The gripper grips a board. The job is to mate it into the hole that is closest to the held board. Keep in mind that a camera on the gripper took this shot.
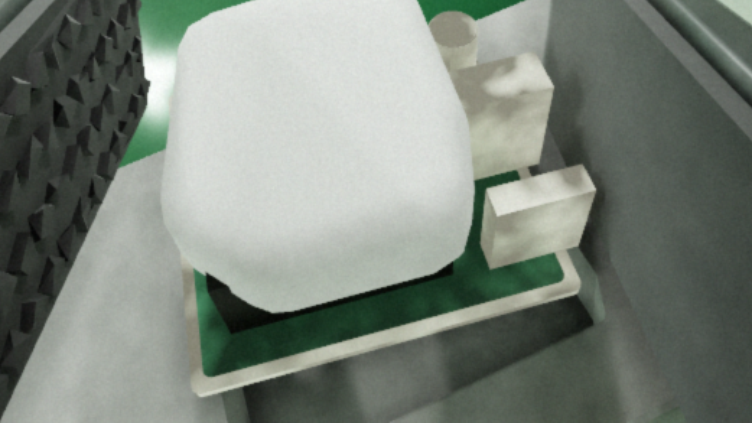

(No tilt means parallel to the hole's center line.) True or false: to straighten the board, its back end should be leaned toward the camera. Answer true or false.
false

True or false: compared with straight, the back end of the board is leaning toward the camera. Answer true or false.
true

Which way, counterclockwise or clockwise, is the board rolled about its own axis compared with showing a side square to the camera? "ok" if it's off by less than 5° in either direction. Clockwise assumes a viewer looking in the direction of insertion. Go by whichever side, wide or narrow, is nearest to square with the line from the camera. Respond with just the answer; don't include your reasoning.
Counterclockwise

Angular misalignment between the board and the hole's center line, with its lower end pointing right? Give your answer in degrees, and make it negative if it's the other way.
-5

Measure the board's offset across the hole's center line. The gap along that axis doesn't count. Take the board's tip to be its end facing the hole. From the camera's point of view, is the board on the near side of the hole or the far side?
The far side.

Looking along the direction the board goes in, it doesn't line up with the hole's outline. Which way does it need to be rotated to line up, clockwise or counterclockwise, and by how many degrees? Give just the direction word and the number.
counterclockwise 7

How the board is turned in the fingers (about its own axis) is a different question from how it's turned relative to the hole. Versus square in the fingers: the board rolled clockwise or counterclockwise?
Counterclockwise

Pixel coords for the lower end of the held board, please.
(356, 185)

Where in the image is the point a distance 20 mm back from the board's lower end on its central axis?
(341, 84)

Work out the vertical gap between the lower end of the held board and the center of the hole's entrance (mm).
9 mm

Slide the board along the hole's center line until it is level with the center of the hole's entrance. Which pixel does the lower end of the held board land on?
(369, 221)
